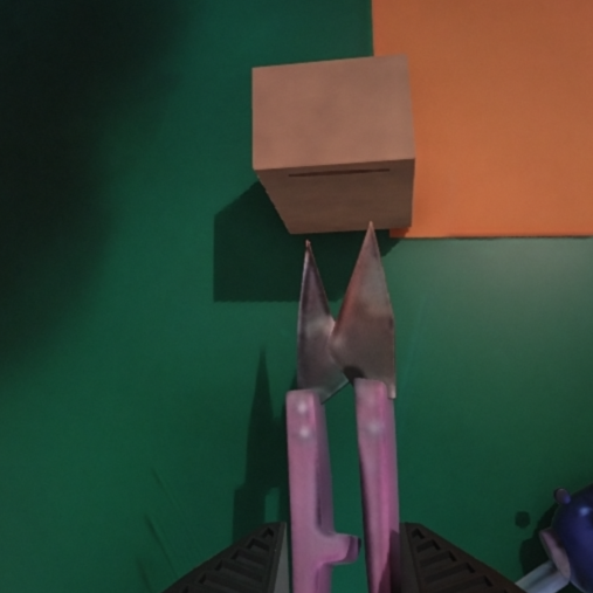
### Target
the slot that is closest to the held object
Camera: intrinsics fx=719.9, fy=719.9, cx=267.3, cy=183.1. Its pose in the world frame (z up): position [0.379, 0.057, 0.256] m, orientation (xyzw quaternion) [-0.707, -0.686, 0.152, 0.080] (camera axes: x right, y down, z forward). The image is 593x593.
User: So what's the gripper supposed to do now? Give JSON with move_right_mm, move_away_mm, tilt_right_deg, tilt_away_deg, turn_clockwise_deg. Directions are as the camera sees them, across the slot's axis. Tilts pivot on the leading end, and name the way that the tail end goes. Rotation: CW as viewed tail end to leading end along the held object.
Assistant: {"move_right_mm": 0.6, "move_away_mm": -0.2, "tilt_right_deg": 0, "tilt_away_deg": 13, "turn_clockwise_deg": 0}
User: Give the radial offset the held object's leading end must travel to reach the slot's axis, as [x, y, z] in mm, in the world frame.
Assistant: [0.0, 0.6, 0.2]
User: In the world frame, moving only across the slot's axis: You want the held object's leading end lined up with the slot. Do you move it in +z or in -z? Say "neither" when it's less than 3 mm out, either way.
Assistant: neither
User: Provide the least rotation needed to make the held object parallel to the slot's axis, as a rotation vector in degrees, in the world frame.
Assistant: [0, 13, 0]
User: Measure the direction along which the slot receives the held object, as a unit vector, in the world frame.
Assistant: [-1.00, 0.00, 0.00]
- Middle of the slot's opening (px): x=338, y=172
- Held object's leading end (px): x=339, y=231
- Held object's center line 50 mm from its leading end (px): x=348, y=419
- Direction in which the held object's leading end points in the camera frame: [0.01, -0.85, 0.53]
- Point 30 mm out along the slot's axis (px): x=343, y=279
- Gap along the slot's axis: 16.8 mm
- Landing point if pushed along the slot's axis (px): x=336, y=172
